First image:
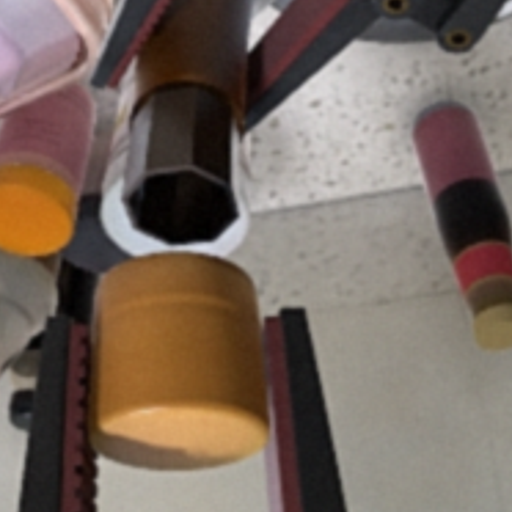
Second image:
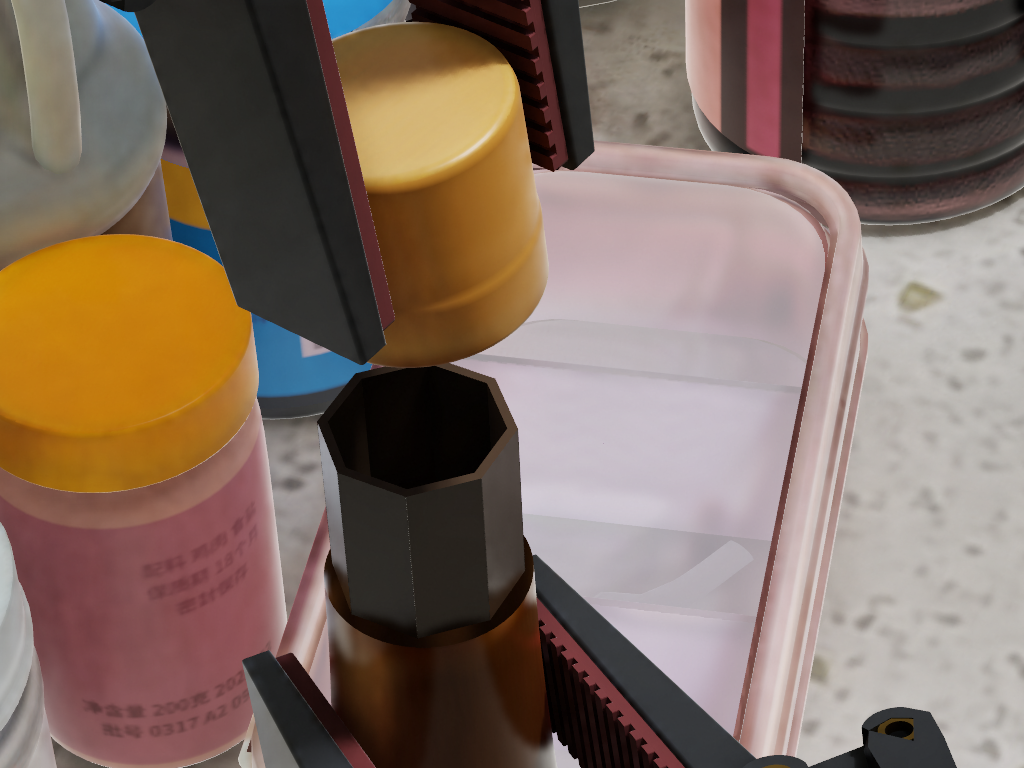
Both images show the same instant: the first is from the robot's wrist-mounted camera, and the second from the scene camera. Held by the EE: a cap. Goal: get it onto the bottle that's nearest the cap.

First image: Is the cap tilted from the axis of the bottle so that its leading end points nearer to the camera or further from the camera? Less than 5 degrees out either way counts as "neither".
neither
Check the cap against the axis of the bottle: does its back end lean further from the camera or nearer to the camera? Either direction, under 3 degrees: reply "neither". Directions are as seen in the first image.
Further
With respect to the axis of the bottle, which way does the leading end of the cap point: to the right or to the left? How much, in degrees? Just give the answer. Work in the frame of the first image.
Left, 5 degrees
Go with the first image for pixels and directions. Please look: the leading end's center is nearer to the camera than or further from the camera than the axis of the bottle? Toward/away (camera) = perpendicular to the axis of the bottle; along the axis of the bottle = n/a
Nearer
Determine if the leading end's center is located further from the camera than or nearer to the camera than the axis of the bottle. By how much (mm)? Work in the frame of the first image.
Nearer, 4.9 mm
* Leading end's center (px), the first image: [175, 296]
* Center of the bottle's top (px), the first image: [180, 208]
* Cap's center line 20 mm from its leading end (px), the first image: [178, 385]
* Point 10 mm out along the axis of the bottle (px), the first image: [178, 240]
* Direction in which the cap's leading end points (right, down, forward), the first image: [-0.05, -0.77, 0.63]
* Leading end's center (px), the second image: [428, 284]
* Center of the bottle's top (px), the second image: [416, 424]
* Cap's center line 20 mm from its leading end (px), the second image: [403, 171]
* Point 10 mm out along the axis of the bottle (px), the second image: [412, 372]
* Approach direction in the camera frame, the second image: [0.04, 0.73, 0.68]
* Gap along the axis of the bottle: 29.3 mm
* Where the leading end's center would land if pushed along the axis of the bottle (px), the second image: [440, 441]
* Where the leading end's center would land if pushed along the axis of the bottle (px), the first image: [183, 194]
